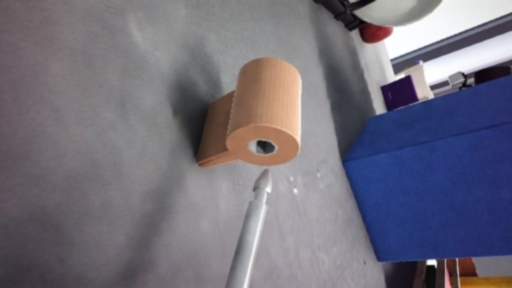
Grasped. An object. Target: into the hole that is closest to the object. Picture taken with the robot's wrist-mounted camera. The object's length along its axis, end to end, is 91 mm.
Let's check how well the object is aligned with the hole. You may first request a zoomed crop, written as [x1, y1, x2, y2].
[210, 120, 360, 270]
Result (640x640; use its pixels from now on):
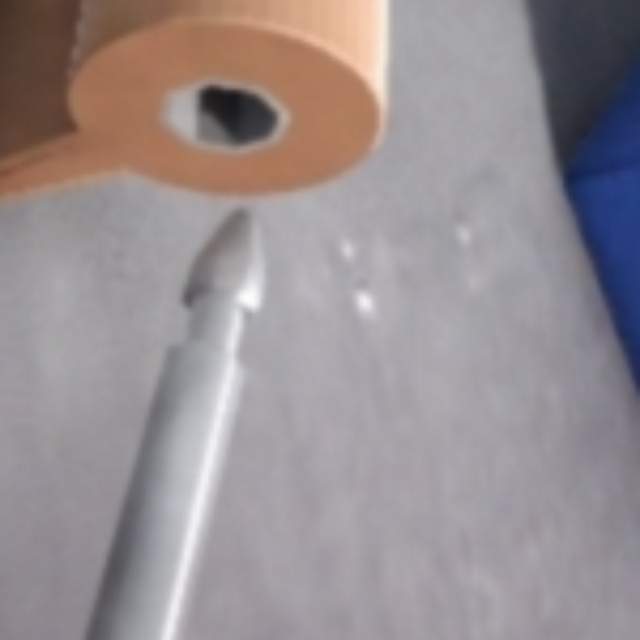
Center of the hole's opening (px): (224, 117)
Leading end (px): (242, 216)
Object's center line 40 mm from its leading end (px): (139, 615)
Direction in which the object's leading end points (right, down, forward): [0.22, -0.70, 0.68]

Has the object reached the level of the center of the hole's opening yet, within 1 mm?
No
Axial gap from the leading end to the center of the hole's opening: 10.0 mm
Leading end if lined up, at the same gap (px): (215, 204)
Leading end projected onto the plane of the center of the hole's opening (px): (250, 129)

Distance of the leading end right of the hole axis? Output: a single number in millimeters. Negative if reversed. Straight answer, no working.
2.7

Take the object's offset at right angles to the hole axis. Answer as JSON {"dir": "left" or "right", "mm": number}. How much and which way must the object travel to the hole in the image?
{"dir": "left", "mm": 2.7}

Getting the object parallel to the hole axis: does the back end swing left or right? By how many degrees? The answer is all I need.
Right, 7.6°

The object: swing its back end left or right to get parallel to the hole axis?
Right

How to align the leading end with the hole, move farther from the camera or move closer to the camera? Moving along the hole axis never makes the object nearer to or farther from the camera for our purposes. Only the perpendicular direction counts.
Closer

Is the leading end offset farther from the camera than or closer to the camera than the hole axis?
Farther

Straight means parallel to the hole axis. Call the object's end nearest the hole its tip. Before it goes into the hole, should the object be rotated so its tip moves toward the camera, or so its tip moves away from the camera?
It should be rotated so its tip moves toward the camera.

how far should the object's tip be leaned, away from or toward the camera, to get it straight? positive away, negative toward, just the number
-10.4°
